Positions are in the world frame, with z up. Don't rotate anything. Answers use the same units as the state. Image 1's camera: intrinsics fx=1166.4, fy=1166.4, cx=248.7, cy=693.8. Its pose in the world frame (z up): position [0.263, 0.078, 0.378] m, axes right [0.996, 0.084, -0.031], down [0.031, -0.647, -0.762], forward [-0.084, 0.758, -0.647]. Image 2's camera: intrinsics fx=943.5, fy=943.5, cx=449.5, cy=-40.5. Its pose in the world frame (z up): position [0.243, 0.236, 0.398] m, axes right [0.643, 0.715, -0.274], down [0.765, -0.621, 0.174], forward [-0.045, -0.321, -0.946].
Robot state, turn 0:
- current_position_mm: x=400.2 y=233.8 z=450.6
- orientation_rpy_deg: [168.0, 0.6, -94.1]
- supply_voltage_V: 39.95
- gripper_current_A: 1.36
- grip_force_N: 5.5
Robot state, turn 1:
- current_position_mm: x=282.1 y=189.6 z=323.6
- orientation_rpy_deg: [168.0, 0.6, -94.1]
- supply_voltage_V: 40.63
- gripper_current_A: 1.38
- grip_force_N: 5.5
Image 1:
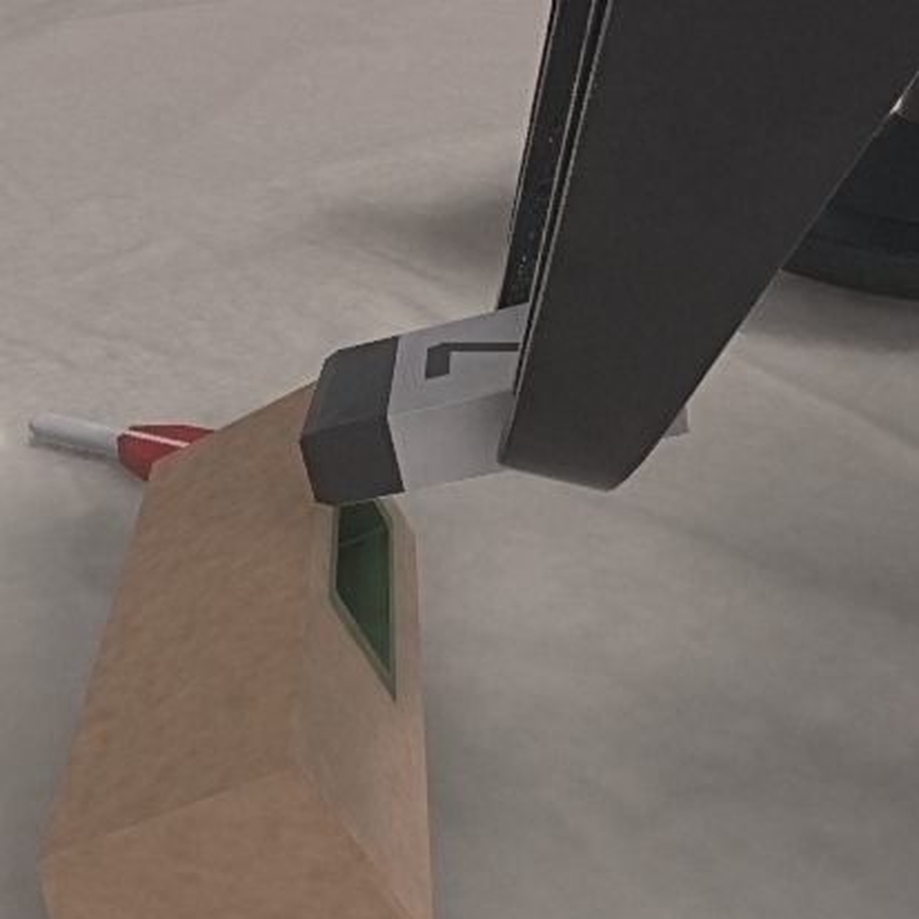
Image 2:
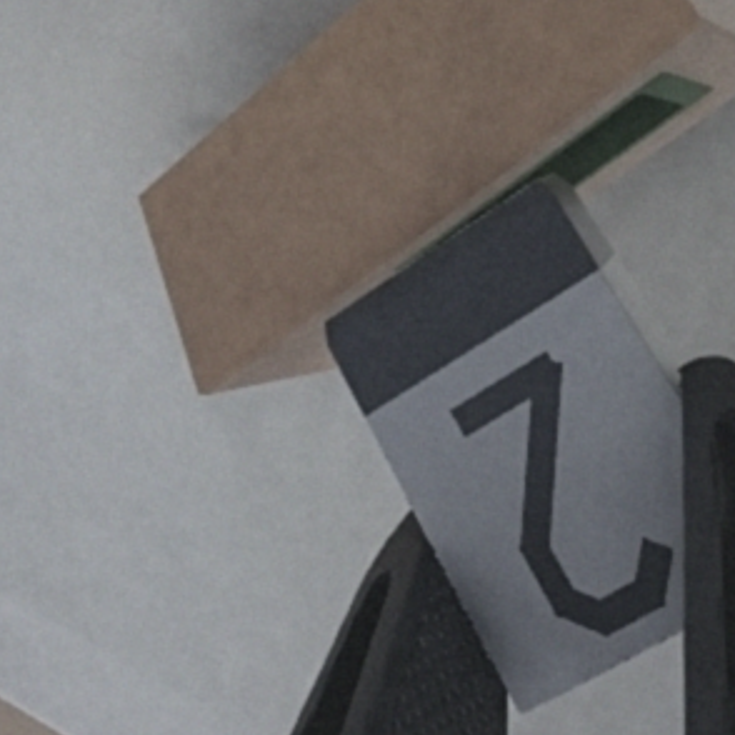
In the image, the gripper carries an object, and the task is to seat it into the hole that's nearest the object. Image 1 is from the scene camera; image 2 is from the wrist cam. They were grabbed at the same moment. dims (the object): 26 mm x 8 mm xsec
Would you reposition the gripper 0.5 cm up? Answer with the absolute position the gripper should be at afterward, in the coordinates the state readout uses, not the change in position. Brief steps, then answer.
Now at x=282.1 y=189.6 z=323.6
Move by x=0.0 y=0.0 z=5.0
x: 282.1 + 0.0 = 282.1
y: 189.6 + 0.0 = 189.6
z: 323.6 + 5.0 = 328.6
So: x=282.1 y=189.6 z=328.6

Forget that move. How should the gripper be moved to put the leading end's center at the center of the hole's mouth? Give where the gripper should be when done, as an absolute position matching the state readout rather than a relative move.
x=287.5 y=194.8 z=304.2

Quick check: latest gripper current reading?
1.38 A
